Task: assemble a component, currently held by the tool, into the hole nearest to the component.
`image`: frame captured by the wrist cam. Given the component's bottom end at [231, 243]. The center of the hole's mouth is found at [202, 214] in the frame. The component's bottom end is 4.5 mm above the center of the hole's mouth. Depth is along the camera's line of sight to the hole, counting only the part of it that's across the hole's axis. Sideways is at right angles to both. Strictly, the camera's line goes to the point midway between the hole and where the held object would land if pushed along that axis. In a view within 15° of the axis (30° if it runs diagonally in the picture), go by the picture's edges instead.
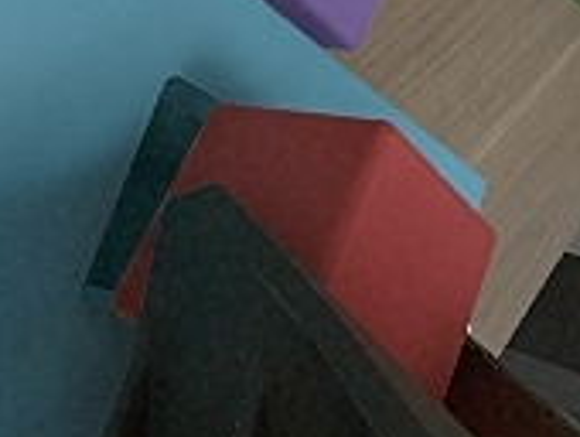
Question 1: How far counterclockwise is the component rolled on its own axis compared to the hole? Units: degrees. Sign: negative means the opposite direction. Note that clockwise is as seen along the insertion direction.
-9
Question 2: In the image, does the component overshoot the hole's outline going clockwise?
Yes.
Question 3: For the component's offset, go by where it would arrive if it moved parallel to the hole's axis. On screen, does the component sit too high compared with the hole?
No
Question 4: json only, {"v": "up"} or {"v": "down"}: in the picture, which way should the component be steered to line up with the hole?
{"v": "up"}
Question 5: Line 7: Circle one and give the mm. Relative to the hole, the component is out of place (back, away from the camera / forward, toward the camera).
Back, away from the camera, 6 mm
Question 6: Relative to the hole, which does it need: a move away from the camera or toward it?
toward
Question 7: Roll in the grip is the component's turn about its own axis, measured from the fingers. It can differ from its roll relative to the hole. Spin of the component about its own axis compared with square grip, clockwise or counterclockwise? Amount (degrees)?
clockwise, 9°
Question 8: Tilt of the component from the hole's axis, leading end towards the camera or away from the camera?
away
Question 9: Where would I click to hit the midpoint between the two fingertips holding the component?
[275, 229]
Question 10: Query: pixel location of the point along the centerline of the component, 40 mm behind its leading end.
[403, 298]
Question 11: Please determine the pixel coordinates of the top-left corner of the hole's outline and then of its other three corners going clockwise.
[169, 70], [298, 147], [231, 339], [75, 303]
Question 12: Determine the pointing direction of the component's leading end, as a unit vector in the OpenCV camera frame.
[-0.69, -0.04, 0.72]
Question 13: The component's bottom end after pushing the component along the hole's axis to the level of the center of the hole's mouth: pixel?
[215, 237]
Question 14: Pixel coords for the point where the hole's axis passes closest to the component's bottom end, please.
[219, 220]
